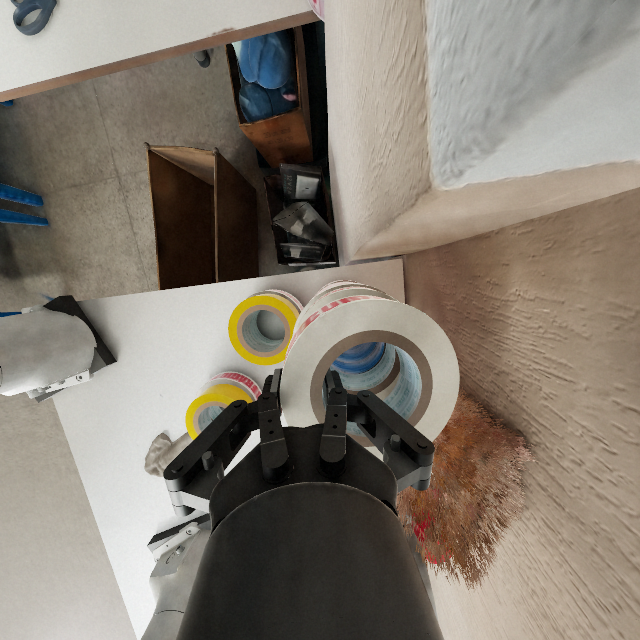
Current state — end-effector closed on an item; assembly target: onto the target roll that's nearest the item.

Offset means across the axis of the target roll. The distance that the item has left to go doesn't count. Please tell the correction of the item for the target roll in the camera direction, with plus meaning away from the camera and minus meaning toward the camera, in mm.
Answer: -4 mm
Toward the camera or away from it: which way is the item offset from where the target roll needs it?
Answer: Away
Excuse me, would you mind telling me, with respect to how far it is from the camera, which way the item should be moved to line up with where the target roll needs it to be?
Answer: Nearer the camera
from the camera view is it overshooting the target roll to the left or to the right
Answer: to the left
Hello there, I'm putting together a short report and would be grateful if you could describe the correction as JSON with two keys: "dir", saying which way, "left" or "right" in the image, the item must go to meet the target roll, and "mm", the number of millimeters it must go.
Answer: {"dir": "right", "mm": 2}
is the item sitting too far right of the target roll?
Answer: no
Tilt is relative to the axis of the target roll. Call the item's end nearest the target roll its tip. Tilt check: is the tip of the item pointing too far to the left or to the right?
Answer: left
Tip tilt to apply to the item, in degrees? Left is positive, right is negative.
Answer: -7.2°
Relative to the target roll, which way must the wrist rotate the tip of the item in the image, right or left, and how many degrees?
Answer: Right, 7.2 degrees
